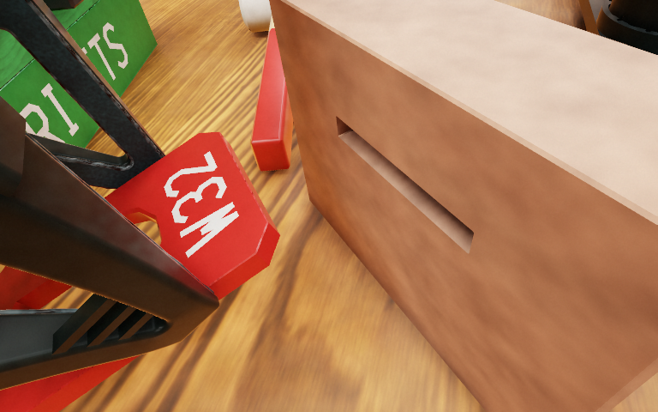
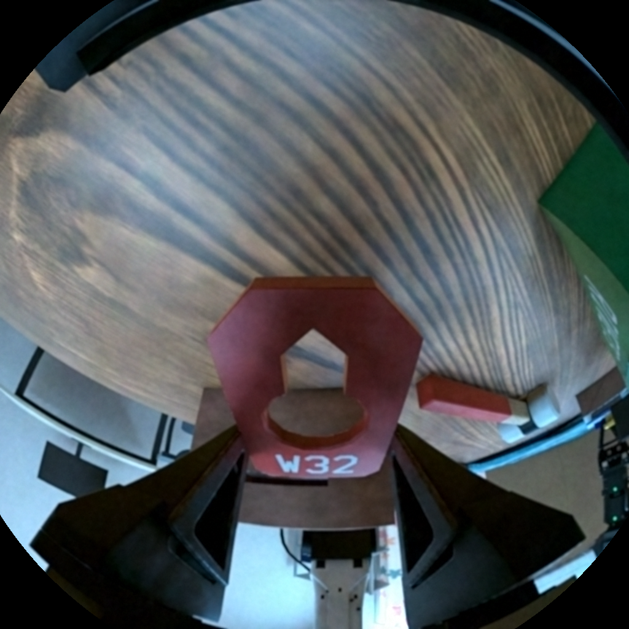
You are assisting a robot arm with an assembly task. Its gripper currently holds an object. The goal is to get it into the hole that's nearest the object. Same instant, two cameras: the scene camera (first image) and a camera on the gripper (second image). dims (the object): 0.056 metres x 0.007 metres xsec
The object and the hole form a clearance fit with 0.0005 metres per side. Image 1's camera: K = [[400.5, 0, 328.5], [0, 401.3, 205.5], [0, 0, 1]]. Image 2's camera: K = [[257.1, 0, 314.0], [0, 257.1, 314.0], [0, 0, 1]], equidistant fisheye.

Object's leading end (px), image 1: [246, 178]
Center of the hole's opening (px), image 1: [392, 175]
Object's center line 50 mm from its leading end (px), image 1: [100, 278]
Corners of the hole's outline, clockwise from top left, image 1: [335, 115], [474, 232], [468, 254], [338, 136]
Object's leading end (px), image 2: [317, 471]
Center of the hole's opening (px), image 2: [280, 479]
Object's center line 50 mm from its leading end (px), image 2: [315, 407]
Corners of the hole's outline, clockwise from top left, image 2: [236, 469], [327, 473], [328, 486], [235, 481]
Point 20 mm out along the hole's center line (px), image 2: [271, 475]
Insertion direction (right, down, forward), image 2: [0.10, 0.68, 0.73]
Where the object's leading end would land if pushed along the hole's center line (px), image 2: [322, 478]
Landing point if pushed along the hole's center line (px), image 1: [343, 134]

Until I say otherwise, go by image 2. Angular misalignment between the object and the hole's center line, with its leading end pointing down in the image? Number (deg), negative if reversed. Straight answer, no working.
17

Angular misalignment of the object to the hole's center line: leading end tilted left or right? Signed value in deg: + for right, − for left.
-4

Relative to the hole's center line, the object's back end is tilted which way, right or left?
Right

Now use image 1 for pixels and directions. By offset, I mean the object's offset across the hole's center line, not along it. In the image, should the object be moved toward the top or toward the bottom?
Bottom

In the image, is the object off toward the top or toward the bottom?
Top
